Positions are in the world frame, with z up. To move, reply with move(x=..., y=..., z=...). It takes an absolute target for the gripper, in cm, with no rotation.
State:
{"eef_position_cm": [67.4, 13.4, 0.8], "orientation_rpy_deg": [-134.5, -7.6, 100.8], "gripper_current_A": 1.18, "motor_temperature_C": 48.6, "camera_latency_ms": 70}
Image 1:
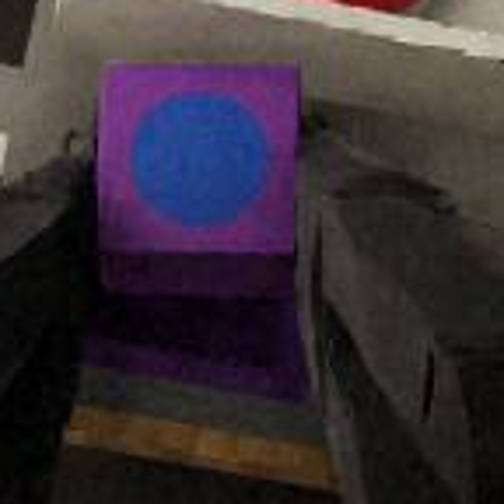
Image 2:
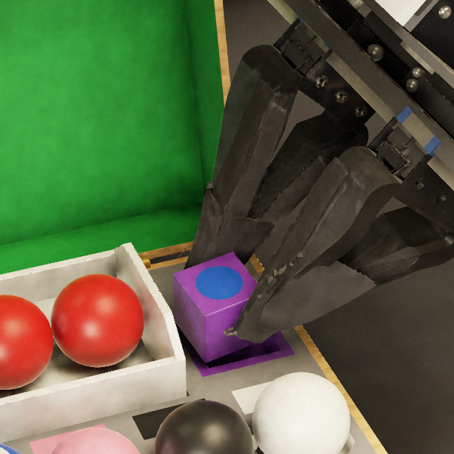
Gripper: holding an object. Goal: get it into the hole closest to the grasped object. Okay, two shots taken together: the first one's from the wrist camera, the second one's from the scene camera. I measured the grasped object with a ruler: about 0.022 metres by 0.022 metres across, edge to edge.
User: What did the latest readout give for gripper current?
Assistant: 1.18 A
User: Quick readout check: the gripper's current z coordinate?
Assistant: 0.8 cm
